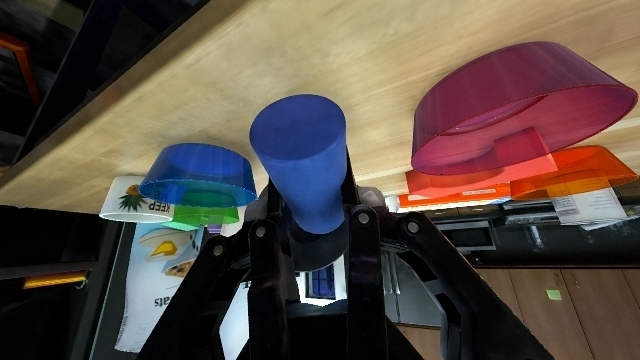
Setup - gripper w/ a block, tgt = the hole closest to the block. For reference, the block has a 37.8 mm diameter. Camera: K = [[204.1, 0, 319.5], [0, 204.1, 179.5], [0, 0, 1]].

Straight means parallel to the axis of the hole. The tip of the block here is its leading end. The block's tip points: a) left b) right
b

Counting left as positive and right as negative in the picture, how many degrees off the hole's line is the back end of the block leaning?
4°

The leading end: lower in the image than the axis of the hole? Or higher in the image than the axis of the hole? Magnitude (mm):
3.8 mm higher

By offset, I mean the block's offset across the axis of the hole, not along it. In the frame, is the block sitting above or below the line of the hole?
Above

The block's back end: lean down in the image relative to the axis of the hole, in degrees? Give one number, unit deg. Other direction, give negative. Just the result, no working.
-13

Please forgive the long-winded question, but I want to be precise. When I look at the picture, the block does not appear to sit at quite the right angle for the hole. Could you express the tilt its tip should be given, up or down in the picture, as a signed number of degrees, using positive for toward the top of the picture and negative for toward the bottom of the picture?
+13°

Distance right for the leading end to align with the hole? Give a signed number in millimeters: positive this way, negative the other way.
-12.3

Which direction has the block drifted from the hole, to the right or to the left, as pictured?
It has drifted to the right.

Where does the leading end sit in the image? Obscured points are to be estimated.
(320, 207)

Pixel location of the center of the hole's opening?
(303, 215)

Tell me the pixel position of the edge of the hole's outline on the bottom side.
(303, 243)

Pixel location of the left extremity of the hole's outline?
(277, 215)

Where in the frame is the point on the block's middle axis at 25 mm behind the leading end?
(315, 190)

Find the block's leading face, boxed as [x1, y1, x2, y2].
[293, 184, 347, 234]

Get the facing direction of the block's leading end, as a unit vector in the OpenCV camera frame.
[0.12, 0.54, 0.84]

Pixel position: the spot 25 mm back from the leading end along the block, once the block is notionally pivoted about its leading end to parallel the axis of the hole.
(317, 199)

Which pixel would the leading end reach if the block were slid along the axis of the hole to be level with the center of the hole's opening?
(320, 210)

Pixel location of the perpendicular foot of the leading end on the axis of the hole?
(302, 213)
